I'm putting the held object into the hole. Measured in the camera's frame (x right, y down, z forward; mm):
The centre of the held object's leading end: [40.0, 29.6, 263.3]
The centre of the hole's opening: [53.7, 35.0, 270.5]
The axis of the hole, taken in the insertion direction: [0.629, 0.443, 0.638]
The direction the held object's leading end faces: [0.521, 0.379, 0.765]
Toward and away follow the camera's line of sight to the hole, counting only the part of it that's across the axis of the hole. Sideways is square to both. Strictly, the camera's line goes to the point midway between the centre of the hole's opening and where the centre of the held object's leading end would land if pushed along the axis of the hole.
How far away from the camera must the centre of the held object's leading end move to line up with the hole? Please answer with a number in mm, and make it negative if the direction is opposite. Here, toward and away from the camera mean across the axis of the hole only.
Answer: -3.5
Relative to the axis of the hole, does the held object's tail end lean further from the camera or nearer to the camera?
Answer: Nearer
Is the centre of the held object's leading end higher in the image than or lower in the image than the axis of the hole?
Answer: Lower
